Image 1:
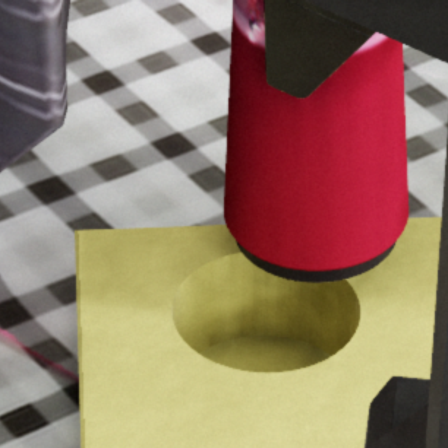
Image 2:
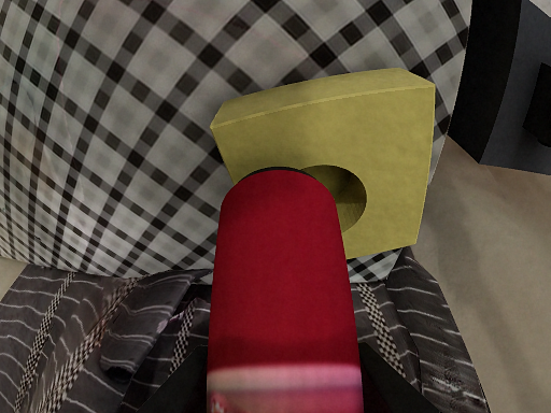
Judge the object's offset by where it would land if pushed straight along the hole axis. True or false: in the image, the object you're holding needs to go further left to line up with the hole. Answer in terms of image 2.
False

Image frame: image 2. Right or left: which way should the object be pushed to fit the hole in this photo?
It should be pushed to the right.

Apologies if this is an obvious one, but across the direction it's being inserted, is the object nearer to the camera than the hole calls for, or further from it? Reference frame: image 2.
nearer

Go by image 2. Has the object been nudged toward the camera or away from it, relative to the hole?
Toward it

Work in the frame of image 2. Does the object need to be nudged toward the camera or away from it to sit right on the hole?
Away from it
